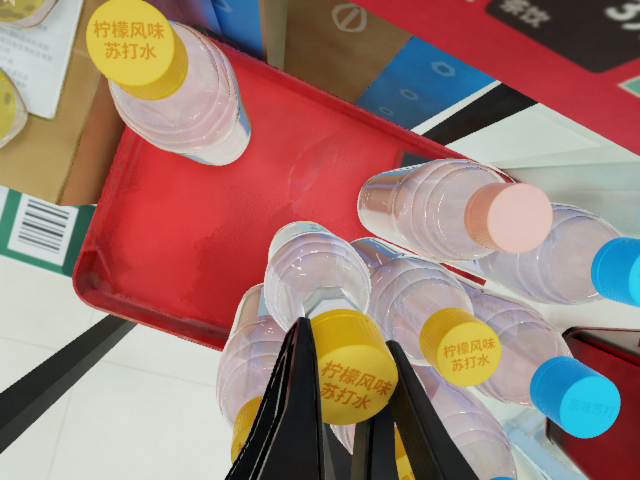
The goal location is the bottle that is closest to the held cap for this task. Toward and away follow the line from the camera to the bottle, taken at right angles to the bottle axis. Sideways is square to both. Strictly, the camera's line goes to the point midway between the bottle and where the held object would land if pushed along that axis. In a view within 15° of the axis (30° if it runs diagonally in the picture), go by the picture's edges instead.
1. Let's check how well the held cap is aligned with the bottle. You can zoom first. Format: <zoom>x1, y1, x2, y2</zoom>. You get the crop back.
<zoom>270, 240, 460, 430</zoom>
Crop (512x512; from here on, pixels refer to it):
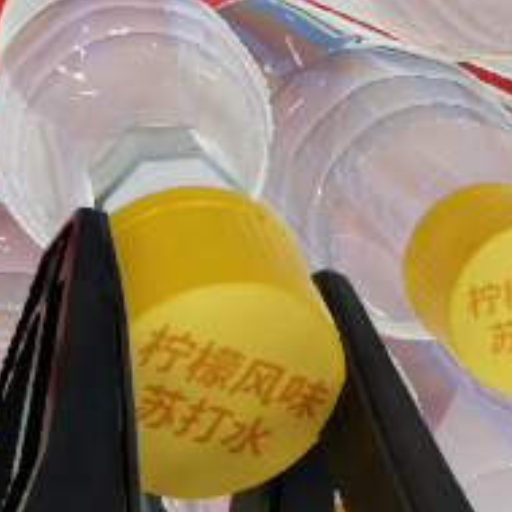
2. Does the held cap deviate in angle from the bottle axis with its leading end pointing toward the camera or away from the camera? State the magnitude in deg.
toward, 14 deg
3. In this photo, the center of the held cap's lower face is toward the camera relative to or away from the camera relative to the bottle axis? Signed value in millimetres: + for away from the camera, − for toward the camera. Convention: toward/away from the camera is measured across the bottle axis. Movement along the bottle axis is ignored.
-2.8
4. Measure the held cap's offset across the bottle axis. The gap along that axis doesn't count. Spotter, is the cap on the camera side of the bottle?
Yes
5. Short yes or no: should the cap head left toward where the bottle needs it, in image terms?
No
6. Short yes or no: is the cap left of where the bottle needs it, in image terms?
Yes
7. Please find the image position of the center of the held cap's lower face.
x=180, y=293
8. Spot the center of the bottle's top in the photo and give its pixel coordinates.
x=173, y=227
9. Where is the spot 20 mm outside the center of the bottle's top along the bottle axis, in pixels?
x=196, y=279
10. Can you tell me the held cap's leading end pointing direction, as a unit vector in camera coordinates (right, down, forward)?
[-0.18, -0.35, 0.92]
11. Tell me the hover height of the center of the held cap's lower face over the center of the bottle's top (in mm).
28.0 mm
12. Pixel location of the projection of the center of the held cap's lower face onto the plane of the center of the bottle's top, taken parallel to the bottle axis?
x=151, y=218
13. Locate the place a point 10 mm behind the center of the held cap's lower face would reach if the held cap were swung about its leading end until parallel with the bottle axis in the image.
x=194, y=328
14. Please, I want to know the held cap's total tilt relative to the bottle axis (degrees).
14 deg
